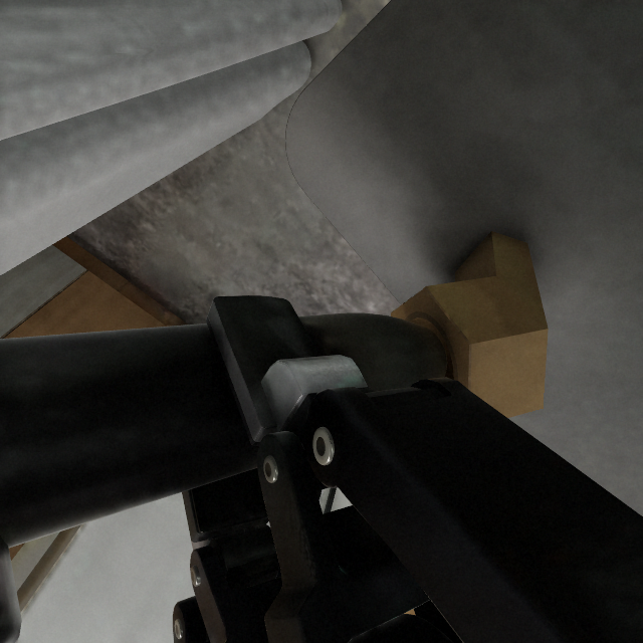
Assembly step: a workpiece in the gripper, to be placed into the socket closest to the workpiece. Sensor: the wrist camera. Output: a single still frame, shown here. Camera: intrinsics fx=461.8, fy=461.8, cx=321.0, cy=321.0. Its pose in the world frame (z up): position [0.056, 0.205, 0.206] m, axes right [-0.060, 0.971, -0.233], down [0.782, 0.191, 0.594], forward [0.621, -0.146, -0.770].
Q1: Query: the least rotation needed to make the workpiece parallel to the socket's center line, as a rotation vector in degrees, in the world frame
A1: [13, 8, 13]
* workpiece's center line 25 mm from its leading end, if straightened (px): (360, 370)
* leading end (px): (421, 358)
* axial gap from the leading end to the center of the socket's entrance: 5.6 mm
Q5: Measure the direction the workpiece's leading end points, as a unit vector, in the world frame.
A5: [0.29, 0.64, -0.71]
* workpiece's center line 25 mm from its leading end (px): (374, 367)
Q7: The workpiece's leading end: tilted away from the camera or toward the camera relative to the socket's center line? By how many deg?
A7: 20 degrees away
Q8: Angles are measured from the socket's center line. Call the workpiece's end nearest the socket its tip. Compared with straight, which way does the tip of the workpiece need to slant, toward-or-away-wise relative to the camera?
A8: Toward the camera
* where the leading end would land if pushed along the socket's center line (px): (433, 355)
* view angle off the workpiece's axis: 39 degrees
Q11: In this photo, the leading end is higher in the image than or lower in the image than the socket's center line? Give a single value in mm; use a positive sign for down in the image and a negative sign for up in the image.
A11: -2.3
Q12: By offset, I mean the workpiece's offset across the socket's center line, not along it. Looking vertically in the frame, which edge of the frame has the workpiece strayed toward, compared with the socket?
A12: The top edge
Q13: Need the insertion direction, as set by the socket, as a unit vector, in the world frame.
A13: [0.03, 0.83, -0.56]
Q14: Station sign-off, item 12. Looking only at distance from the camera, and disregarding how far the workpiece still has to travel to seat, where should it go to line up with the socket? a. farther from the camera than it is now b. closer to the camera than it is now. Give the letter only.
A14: a
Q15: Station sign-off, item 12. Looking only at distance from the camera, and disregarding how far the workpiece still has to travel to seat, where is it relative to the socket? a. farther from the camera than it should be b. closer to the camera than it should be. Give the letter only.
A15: b
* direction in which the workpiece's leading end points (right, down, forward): [0.77, -0.07, 0.64]
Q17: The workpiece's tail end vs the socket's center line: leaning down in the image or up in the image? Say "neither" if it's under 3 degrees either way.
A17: neither
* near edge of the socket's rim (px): (451, 358)
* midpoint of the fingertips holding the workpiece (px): (220, 360)
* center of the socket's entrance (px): (424, 364)
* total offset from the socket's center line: 8.0 mm
